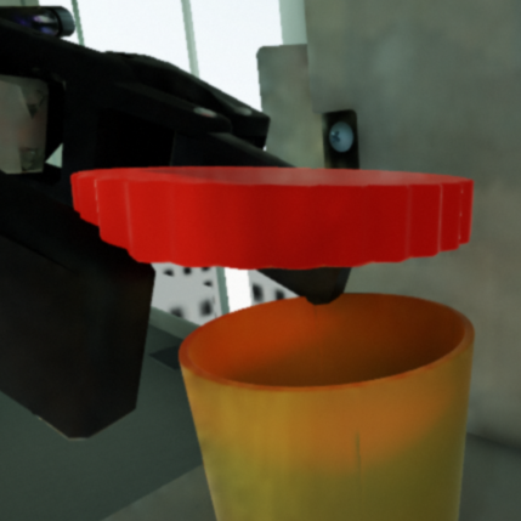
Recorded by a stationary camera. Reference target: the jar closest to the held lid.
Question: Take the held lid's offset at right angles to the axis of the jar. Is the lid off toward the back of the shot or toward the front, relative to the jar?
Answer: Toward the front
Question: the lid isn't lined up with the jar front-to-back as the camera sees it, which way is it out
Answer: forward, toward the camera
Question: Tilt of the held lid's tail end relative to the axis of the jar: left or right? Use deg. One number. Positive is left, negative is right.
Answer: -4
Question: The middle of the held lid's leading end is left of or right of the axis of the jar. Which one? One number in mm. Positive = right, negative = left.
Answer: -5.1
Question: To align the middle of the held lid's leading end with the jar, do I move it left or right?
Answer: right
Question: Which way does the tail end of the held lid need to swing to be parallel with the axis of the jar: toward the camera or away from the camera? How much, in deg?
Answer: 2 degrees away
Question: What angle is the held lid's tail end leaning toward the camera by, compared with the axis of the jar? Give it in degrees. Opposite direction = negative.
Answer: 2
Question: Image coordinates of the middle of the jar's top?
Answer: [330, 328]
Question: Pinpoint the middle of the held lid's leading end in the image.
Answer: [287, 230]
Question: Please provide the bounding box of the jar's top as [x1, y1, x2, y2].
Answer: [179, 292, 473, 390]
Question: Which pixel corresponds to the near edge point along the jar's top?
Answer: [340, 389]
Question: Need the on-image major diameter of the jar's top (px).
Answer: 295
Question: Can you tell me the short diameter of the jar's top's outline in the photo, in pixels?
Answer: 96
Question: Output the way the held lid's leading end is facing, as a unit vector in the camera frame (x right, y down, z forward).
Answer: [-0.02, 0.97, 0.25]
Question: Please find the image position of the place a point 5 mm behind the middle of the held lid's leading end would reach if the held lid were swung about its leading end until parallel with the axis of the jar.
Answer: [284, 193]
